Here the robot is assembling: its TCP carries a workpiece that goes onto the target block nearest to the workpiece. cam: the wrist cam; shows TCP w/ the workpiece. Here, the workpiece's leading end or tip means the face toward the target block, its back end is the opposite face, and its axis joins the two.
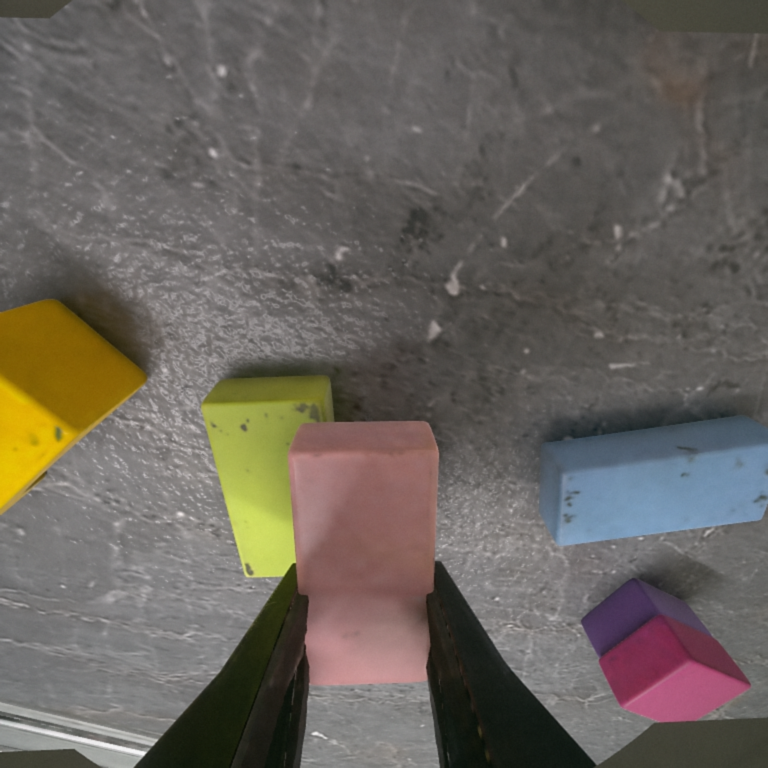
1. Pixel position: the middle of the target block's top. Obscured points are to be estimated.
(278,500)
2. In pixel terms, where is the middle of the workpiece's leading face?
(366,533)
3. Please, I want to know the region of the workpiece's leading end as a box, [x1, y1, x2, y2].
[298, 419, 429, 629]
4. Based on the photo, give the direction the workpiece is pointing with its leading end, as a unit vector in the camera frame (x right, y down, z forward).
[-0.03, -0.29, 0.96]
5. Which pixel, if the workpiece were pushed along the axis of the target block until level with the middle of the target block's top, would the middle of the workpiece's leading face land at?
(366,502)
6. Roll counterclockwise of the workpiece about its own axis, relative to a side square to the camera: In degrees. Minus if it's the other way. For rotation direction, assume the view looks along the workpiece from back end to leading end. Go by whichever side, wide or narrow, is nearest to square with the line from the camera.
2
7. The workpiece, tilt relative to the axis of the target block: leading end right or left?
right
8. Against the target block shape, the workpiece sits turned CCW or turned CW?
CW
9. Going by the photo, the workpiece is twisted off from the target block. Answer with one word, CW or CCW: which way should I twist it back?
CCW
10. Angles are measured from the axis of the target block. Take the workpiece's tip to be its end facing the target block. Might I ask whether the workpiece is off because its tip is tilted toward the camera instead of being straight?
No
